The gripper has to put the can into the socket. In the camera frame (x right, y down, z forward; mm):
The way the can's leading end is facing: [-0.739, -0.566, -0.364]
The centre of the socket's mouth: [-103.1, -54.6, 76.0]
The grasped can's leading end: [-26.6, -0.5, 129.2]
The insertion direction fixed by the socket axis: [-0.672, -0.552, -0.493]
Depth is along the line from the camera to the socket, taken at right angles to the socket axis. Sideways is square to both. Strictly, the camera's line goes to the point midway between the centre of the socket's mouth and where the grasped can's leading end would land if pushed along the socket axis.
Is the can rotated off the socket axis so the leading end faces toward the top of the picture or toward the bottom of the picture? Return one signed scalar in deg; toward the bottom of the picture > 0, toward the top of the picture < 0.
0.5
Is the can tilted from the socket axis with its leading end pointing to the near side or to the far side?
Far side
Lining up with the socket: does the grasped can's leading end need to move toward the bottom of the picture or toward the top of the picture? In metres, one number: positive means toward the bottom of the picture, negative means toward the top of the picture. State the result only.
0.007
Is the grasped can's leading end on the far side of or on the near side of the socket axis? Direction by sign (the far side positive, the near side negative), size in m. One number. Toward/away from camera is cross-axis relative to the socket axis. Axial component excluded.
-0.001
